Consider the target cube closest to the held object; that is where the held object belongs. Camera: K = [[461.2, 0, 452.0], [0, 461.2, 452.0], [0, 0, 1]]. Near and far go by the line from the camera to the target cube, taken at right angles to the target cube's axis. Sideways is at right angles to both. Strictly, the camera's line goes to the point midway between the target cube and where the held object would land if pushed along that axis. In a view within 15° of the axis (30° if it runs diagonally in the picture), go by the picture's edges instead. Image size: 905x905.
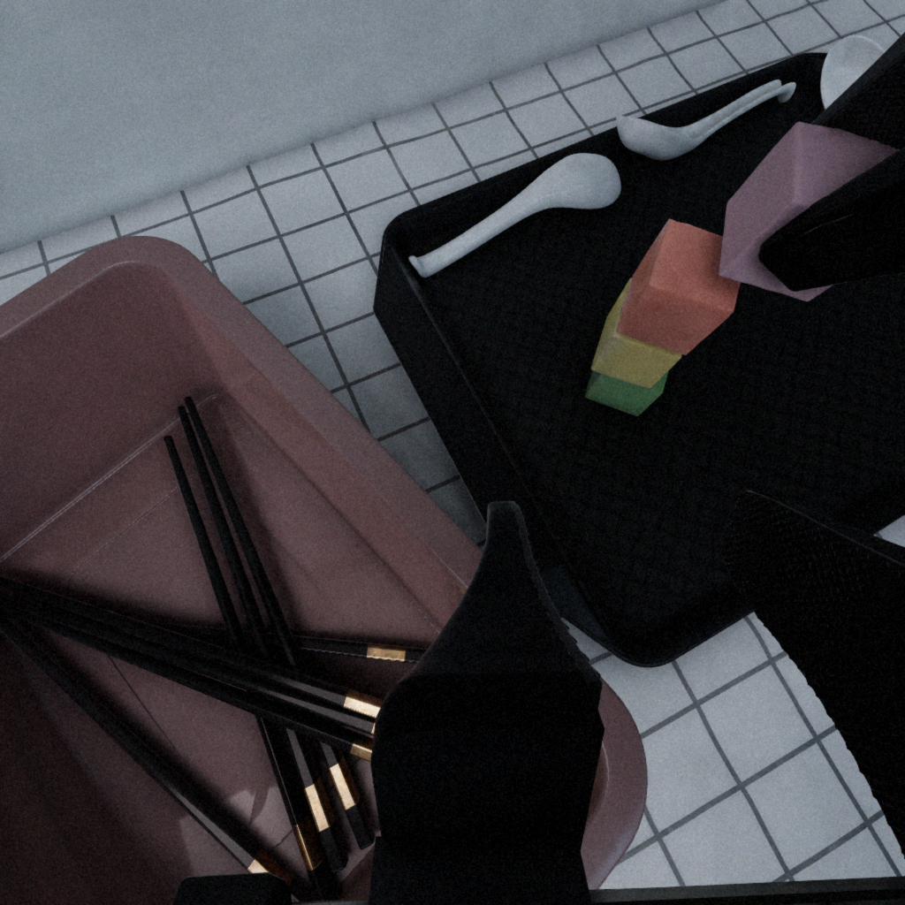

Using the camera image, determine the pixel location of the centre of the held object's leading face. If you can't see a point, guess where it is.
[766, 251]
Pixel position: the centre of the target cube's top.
[700, 262]
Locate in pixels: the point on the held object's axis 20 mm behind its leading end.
[812, 208]
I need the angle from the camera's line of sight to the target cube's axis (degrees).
46
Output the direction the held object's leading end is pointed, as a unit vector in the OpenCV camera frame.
[-0.09, 0.27, 0.96]
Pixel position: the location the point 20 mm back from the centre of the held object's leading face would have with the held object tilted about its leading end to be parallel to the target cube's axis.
[808, 208]
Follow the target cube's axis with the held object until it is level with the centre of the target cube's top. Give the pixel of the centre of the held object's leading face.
[740, 277]
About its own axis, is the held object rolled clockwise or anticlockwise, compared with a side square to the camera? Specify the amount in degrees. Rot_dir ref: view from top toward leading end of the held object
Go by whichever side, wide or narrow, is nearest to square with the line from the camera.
32° anticlockwise
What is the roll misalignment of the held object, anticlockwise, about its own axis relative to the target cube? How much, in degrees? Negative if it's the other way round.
5
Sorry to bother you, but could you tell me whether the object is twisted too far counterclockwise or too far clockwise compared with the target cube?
Counterclockwise
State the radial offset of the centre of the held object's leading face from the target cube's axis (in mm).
16
